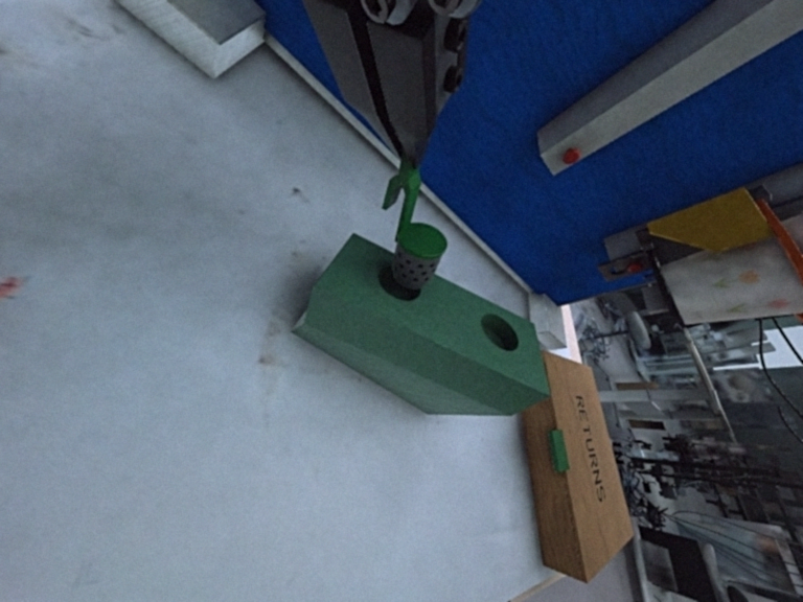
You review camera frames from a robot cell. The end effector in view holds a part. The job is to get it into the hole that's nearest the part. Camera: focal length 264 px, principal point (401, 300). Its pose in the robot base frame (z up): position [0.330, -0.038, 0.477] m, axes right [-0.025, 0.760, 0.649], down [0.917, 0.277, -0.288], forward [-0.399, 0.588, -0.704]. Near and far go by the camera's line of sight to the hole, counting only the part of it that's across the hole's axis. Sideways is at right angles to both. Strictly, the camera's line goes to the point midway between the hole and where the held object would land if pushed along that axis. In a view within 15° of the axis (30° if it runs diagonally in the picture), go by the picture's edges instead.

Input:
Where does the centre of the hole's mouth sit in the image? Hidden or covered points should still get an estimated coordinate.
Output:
(400, 282)
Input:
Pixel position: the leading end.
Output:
(410, 275)
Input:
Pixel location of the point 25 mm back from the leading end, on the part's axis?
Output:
(421, 241)
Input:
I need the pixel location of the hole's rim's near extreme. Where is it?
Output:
(391, 296)
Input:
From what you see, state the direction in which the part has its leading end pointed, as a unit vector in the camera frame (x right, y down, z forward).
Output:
[-0.19, 0.60, 0.78]
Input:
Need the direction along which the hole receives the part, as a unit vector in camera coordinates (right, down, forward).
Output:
[-0.40, 0.63, 0.67]
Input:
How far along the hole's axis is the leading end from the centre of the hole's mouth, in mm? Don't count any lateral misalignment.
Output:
3 mm
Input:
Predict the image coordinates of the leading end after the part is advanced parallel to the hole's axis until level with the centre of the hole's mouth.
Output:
(408, 279)
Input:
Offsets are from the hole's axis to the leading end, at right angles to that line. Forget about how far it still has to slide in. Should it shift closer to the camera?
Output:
Yes
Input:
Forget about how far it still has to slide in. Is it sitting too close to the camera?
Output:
No
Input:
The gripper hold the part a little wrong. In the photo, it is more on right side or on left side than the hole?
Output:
Right side
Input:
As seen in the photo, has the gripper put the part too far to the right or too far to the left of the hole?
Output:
It has put it too far to the right.
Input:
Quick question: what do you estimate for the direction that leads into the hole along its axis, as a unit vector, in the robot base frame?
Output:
[0.32, 0.27, -0.91]
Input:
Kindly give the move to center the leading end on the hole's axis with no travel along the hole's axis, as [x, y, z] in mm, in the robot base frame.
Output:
[4.4, -6.2, -0.3]
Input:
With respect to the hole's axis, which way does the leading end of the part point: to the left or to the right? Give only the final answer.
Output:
right
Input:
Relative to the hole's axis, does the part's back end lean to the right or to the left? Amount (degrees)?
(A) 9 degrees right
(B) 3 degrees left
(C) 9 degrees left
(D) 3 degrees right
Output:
C
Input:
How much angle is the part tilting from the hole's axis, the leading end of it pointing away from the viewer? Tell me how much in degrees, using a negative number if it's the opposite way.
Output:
10
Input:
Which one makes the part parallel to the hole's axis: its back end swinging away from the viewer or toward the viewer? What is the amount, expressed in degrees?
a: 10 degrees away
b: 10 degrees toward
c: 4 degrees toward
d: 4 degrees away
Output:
a
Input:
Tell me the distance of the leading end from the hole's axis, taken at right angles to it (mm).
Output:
8
